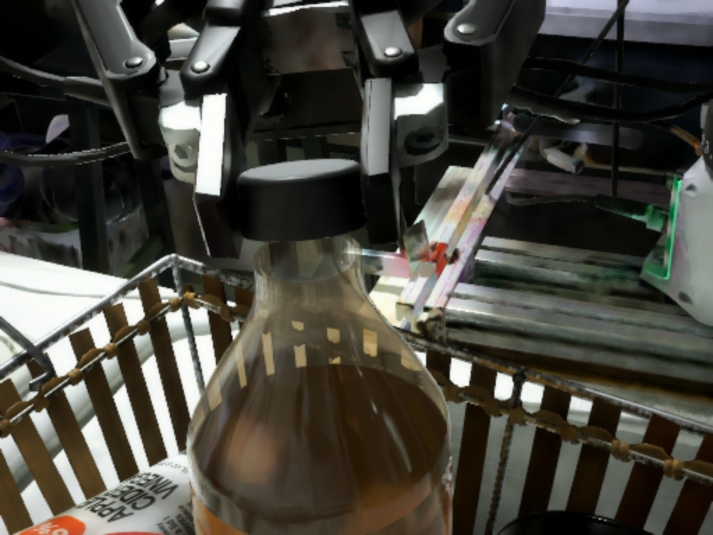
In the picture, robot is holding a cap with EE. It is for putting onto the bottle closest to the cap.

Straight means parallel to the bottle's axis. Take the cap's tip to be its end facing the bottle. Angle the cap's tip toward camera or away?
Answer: away

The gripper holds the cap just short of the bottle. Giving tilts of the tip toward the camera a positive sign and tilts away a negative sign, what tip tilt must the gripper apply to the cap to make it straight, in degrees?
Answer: -18°

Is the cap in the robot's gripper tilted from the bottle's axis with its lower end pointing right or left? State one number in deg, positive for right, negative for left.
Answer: 1

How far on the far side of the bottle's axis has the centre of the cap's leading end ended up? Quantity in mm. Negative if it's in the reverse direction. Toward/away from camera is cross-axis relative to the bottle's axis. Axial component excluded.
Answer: 0.6
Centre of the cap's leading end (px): [304, 227]
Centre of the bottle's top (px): [308, 256]
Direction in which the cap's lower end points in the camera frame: [0.09, 0.97, 0.24]
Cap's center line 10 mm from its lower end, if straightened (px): [301, 189]
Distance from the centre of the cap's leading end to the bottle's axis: 0.6 mm
